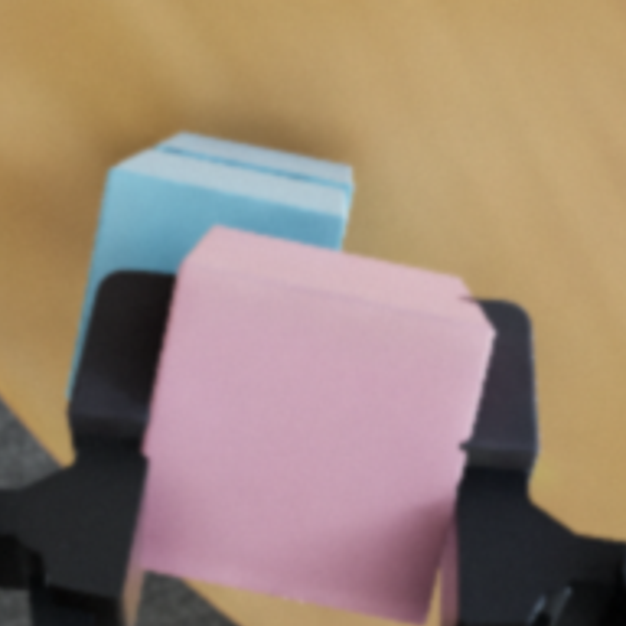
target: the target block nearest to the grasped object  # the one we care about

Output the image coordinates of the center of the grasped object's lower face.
[311, 372]

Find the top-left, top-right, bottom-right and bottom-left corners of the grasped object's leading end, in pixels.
[212, 223], [462, 277], [407, 518], [161, 466]

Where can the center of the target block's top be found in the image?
[204, 310]

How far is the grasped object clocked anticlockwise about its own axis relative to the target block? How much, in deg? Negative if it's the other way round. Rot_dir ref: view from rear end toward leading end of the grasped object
0

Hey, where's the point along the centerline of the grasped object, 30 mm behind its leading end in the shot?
[305, 447]

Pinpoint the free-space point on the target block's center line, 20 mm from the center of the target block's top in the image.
[184, 348]

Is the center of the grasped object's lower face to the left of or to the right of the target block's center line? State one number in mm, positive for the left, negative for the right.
-13

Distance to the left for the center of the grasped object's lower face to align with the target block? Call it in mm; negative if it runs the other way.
13

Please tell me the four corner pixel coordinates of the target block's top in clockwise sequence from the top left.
[106, 165], [349, 216], [298, 450], [62, 402]

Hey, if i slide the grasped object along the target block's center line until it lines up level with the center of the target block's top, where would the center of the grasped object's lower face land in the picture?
[312, 357]

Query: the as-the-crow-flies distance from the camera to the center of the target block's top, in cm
15.1 cm

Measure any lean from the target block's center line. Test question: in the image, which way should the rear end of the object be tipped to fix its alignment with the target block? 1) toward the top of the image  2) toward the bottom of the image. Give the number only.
2

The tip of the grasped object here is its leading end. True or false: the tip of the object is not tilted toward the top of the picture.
True

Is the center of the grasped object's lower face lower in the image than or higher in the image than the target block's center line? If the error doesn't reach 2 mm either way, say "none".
Lower

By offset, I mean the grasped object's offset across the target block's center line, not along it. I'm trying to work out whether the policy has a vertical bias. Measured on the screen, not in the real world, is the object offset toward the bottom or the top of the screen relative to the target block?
Bottom

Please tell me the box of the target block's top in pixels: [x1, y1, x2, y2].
[62, 165, 349, 450]

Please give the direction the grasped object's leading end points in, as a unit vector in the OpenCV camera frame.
[-0.01, -0.10, 1.00]
